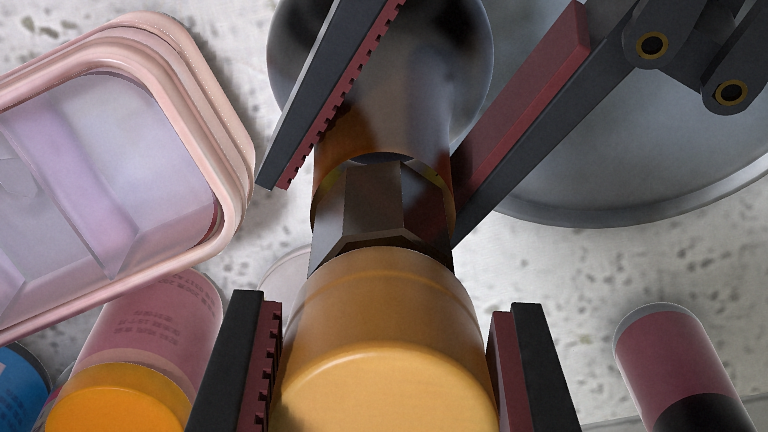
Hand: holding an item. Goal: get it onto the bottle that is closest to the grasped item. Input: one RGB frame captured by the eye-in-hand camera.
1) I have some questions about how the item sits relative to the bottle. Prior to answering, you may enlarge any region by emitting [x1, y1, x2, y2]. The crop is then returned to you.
[180, 142, 470, 432]
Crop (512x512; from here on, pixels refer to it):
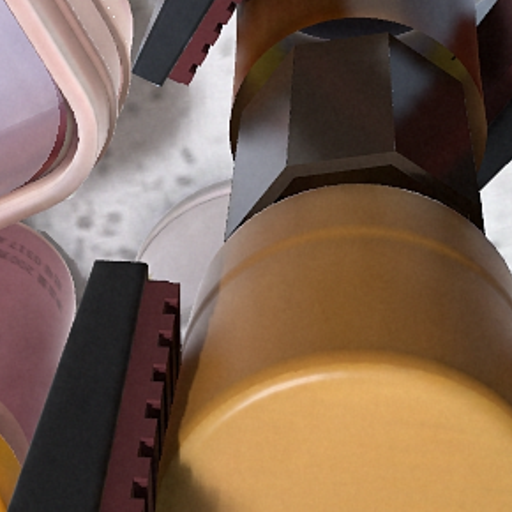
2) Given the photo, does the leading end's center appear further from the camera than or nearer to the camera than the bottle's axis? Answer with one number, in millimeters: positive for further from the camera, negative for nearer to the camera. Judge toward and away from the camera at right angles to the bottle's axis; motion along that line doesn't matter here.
2.5
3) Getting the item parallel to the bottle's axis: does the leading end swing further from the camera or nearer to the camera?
nearer
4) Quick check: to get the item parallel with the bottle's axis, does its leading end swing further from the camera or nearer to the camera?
nearer
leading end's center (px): (358, 331)
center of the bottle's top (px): (359, 271)
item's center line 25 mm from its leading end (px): (358, 486)
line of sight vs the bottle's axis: 33°
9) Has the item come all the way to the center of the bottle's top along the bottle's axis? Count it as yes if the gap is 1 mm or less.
no
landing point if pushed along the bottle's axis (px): (357, 292)
